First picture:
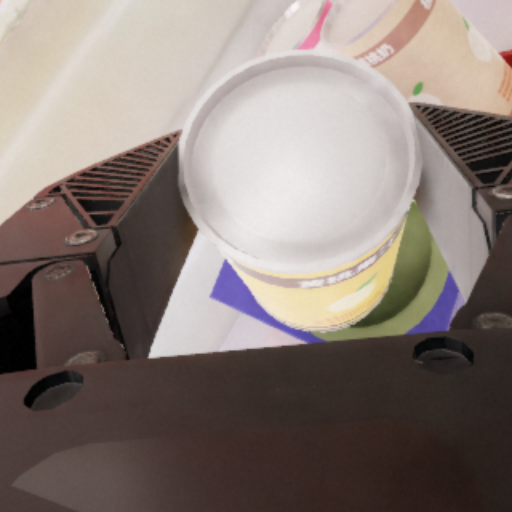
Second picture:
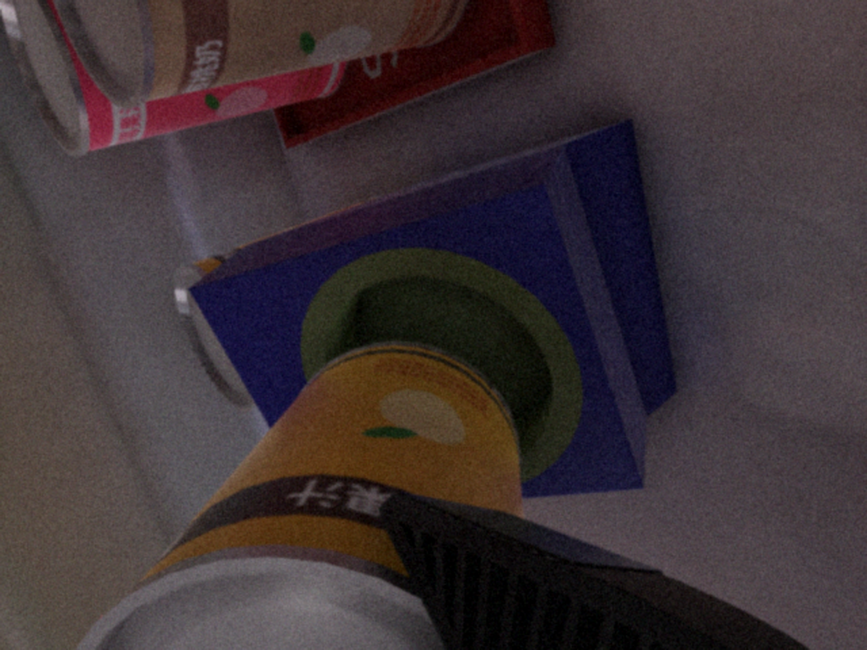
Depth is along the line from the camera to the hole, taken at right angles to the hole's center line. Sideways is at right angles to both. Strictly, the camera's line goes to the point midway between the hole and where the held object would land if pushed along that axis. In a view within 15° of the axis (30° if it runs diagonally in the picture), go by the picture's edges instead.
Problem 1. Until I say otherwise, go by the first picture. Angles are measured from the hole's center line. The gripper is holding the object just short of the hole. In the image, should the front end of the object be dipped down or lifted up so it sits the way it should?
up
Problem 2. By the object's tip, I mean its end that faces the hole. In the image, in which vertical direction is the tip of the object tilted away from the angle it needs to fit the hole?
Down
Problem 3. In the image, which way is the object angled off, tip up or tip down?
Tip down
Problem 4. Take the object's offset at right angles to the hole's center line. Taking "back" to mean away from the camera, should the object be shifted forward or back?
forward
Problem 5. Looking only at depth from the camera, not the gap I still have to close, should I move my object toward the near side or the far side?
Toward the near side.
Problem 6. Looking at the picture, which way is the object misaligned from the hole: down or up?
Down
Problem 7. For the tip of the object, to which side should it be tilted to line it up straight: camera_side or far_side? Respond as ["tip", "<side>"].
["tip", "camera_side"]
